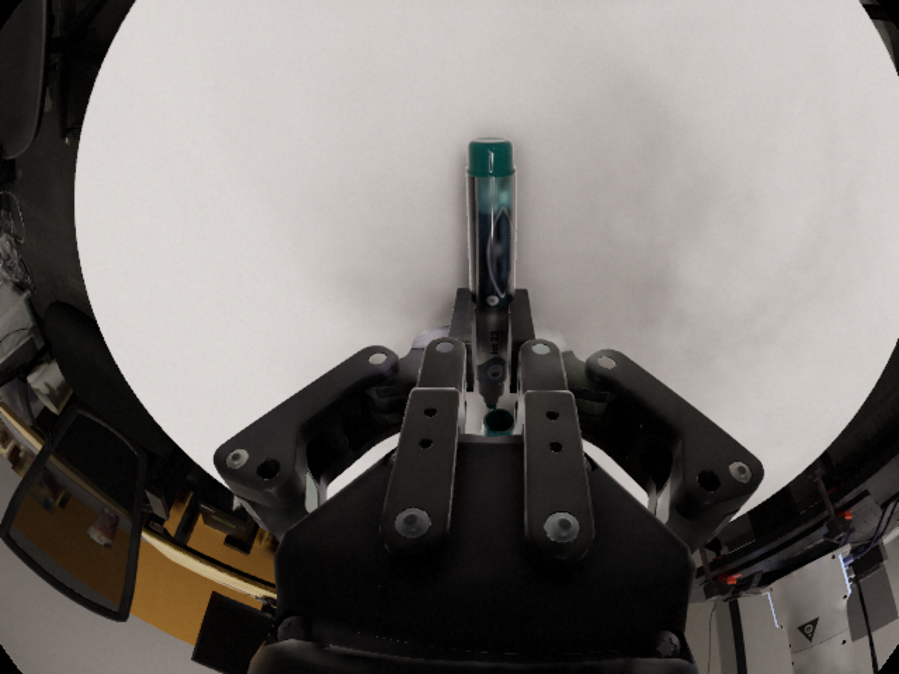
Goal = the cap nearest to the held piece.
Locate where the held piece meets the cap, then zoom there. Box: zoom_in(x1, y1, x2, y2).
zoom_in(410, 320, 560, 470)
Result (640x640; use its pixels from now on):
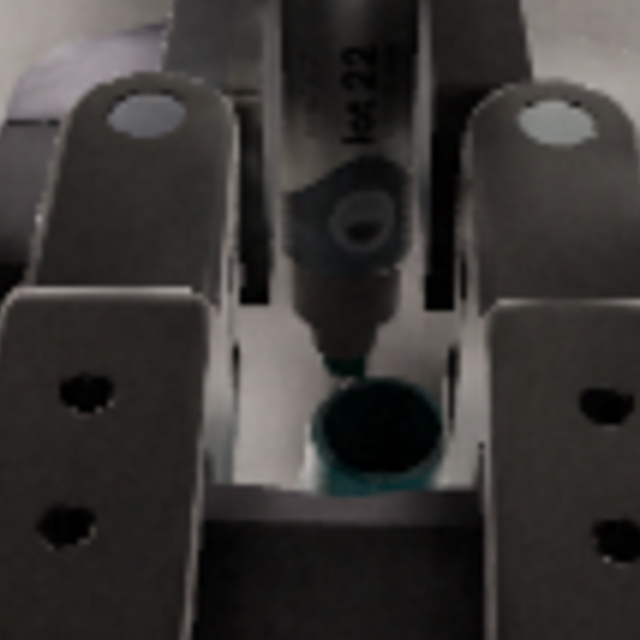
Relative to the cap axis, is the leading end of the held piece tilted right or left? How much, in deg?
1° right
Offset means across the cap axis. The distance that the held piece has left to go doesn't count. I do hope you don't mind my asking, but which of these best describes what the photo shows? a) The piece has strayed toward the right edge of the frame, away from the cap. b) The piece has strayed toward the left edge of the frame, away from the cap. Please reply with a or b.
b
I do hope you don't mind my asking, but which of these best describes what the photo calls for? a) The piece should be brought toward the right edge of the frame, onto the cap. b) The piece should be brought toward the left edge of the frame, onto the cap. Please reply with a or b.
a
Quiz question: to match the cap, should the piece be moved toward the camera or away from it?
Toward it
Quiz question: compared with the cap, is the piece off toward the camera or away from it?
Away from it
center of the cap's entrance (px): [381, 427]
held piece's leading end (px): [350, 371]
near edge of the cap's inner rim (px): [379, 474]
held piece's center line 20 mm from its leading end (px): [353, 247]
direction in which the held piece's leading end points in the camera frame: [0.06, 0.77, 0.63]
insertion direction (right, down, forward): [0.05, 0.78, 0.62]
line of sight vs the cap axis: 39°
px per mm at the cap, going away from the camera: 6.7
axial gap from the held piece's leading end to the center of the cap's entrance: 8 mm
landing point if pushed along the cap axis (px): [348, 414]
